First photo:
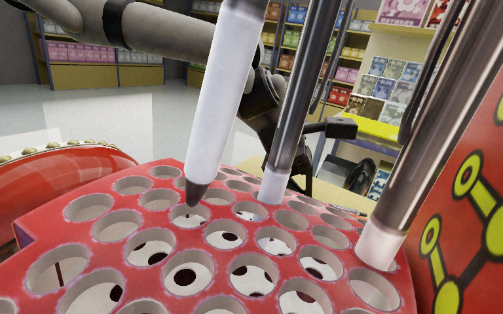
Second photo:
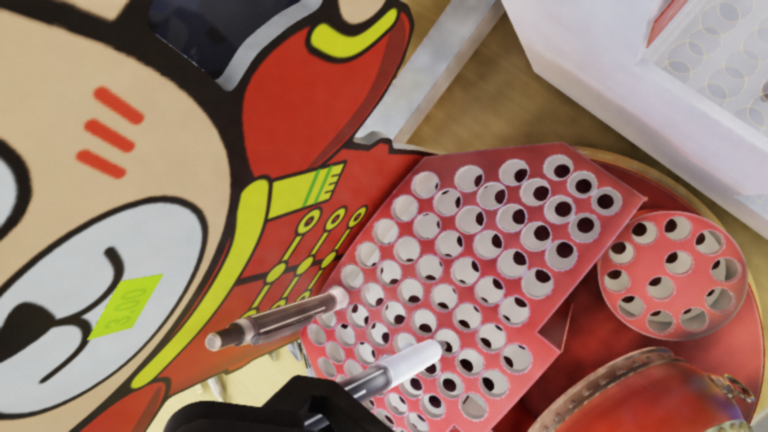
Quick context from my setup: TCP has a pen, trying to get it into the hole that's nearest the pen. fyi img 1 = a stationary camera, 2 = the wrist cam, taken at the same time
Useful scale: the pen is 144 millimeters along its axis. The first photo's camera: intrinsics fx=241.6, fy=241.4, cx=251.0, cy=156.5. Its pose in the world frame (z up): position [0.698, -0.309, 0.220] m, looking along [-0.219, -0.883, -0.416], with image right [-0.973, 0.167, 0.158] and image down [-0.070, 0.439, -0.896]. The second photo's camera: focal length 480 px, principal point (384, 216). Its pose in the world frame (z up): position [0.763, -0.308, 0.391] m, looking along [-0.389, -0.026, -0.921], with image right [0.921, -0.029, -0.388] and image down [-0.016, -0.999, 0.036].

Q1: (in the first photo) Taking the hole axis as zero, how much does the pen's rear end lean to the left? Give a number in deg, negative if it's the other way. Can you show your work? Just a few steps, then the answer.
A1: Leading end at (191, 205)
50 mm back along its center line: (233, 48)
If it were straight, that would be at (202, 39)
The difference has a component of 31.2 px to the right
At about 4.15 px/mm, that's 31.2 / 4.15 = 7.5 mm
Its rear end leans asin(7.5 / 50) = 9° that way, so its leading end points to the left
=> -9

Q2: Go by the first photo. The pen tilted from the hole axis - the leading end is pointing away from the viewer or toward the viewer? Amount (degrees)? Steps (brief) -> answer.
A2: If it were straight, the pen would be seen about 53° from end-on
It's seen about 51° from end-on
Its rear end leans 53 - 51 = 2° toward the viewer, so its leading end points away from the viewer
=> 2 degrees away

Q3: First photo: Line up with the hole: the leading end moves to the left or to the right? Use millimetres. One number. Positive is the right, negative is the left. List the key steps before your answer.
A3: Leading end at (191, 205), hole at (190, 215)
Gap along the axis ≈ 4.4 mm
Pushed straight in, it lands at (190, 215)
Its miss has a component of 0.1 px to the right
Scale that way ≈ 3.03 px/mm
Offset = 0.1 / 3.03 = 0.0 mm
=> 0.0

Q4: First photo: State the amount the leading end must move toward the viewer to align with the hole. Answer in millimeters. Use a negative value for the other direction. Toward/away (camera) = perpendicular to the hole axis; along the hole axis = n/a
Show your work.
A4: The first photo: leading end at (191, 205), hole at (190, 215)
The second photo: leading end at (443, 344), hole at (446, 341)
Let g be the gap along the axis, d the offset away from the first photo's camera, and s the offset to the right in the first photo
s ≈ 0.0 mm
In the first photo it looks 3.3 mm out along the axis: 0.77 g + 0.63 d = 3.3
In the second photo it looks -0.2 mm across the axis (right is positive): 0.69 d - 0.72 s = -0.2
Solving: g = 4.5 mm, d = -0.3 mm
=> -0.3
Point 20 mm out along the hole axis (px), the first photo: (194, 163)
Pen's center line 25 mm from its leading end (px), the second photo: (419, 356)
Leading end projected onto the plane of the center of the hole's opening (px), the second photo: (446, 341)

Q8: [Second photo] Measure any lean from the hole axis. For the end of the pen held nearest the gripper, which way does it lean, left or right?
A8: left
